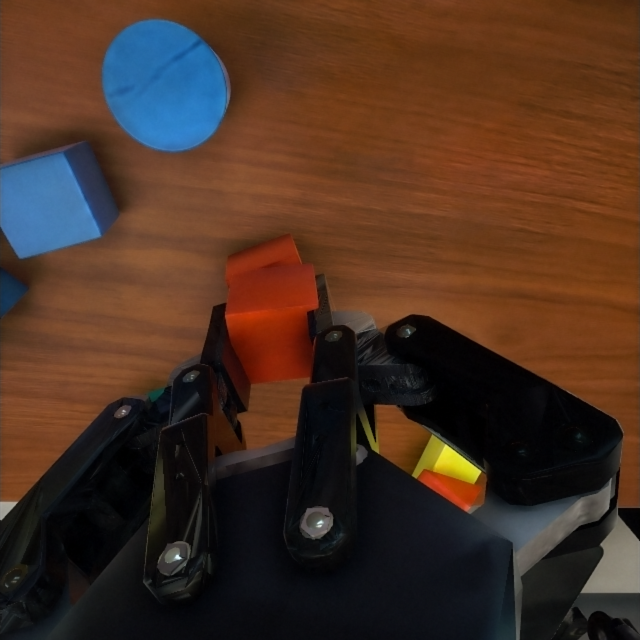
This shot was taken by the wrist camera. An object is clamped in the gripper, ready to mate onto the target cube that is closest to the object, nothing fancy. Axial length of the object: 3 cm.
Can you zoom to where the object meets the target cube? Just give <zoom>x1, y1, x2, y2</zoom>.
<zoom>200, 210, 400, 410</zoom>
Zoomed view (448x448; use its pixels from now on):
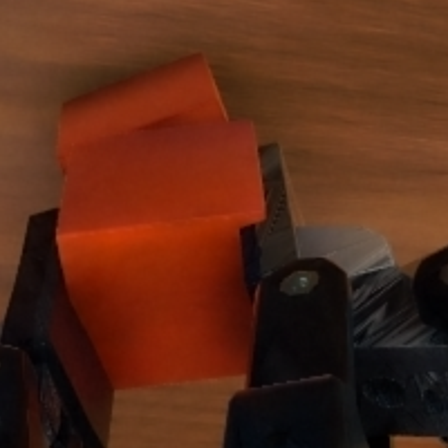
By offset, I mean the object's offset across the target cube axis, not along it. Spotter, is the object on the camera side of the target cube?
Yes
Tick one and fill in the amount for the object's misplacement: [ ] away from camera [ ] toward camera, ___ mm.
Toward camera, 1.3 mm
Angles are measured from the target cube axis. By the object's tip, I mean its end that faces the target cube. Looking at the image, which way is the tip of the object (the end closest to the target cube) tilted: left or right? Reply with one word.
right
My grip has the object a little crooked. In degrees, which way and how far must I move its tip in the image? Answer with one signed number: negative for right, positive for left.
5°
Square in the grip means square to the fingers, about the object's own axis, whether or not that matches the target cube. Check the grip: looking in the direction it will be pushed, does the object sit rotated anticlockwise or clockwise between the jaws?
It sits rotated clockwise between the jaws.
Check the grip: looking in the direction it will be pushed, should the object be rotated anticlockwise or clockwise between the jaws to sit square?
It should be rotated anticlockwise between the jaws.
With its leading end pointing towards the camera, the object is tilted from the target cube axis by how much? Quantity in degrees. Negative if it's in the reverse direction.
+5
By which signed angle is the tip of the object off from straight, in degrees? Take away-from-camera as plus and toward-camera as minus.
-5°
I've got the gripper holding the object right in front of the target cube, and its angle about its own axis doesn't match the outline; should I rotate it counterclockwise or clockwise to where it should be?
Rotate it 12° counterclockwise.
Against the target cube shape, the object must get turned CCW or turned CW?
CCW
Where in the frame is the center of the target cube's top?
(168, 204)
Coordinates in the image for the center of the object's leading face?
(174, 203)
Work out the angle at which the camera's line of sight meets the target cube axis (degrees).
25°
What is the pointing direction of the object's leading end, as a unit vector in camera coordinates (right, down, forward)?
[-0.08, -0.54, 0.84]
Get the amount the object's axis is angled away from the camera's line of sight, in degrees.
30°
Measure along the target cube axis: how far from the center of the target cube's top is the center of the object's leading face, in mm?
2.8 mm
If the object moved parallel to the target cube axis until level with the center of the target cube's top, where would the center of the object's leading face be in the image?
(173, 197)
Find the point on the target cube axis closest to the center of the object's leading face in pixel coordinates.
(169, 211)
